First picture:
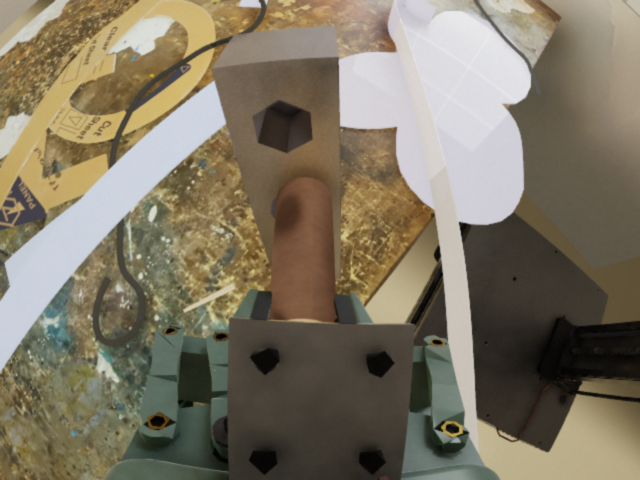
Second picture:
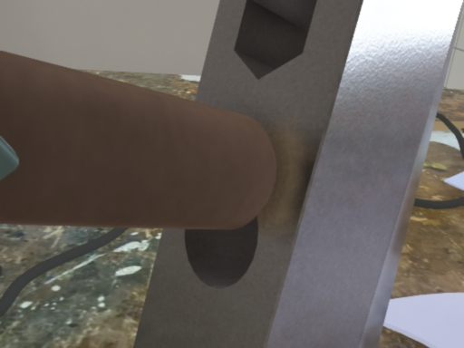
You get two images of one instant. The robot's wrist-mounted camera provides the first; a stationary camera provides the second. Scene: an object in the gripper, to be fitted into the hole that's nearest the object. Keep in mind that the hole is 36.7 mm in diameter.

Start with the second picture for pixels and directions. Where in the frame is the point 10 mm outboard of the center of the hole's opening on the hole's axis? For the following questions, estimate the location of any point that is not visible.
(194, 230)
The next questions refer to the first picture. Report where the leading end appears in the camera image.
(304, 193)
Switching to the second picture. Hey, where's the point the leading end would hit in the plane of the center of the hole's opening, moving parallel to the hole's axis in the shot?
(250, 174)
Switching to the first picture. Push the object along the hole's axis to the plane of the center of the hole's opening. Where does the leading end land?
(304, 188)
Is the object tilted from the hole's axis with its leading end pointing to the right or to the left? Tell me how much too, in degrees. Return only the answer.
Left, 1.2°
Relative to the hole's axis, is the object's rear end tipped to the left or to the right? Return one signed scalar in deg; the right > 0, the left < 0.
1.2
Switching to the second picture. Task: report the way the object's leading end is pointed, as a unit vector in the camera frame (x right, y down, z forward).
[0.73, 0.10, 0.68]
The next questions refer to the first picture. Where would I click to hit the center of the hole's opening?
(296, 210)
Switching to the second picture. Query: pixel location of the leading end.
(239, 172)
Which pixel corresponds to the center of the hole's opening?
(218, 231)
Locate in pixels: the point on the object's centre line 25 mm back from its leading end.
(173, 163)
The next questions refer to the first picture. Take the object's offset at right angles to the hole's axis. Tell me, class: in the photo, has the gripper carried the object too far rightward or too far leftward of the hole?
It has carried it too far rightward.
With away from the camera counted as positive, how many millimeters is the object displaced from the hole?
-23 mm
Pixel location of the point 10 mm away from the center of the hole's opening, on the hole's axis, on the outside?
(295, 221)
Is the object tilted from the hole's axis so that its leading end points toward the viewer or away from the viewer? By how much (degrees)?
Toward, 1.3°
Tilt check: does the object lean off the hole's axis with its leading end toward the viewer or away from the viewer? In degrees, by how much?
Toward, 1.3°
